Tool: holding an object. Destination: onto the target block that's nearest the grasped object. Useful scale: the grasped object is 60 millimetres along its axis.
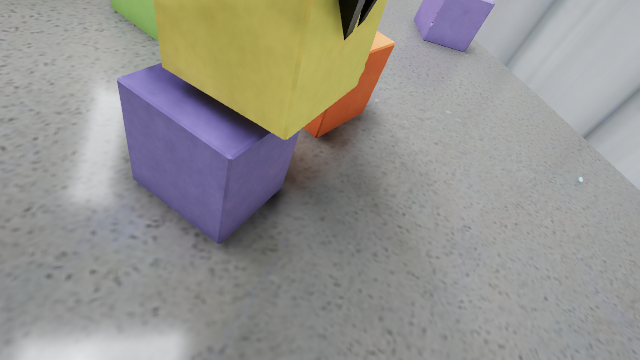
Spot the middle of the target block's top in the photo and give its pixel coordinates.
(220, 91)

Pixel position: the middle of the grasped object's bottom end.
(268, 77)

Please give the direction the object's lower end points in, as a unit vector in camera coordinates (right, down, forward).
[-0.21, 0.68, 0.71]

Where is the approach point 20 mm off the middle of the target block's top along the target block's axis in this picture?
(224, 44)

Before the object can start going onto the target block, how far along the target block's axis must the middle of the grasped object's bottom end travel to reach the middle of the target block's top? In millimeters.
9 mm

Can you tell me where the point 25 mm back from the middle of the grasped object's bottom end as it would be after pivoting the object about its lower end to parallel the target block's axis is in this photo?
(281, 14)

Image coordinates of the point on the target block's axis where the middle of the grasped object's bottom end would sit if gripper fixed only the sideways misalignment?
(222, 72)

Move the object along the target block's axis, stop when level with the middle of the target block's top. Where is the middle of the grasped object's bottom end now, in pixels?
(264, 95)

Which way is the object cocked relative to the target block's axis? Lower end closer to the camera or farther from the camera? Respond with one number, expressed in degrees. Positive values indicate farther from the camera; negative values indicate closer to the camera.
-1.7

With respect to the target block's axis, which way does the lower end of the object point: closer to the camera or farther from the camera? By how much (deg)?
Closer, 1.7°

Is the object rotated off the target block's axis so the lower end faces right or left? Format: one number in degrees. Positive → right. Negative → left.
4.2

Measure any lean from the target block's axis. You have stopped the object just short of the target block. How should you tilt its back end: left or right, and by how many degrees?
Right, 4.2°

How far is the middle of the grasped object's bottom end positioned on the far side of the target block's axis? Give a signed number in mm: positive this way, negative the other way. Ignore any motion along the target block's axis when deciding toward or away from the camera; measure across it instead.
3

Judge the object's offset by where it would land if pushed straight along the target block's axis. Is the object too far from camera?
Yes

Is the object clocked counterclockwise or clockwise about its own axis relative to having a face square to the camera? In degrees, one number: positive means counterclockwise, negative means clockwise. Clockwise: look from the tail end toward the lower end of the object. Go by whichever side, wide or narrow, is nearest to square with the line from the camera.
-34.8
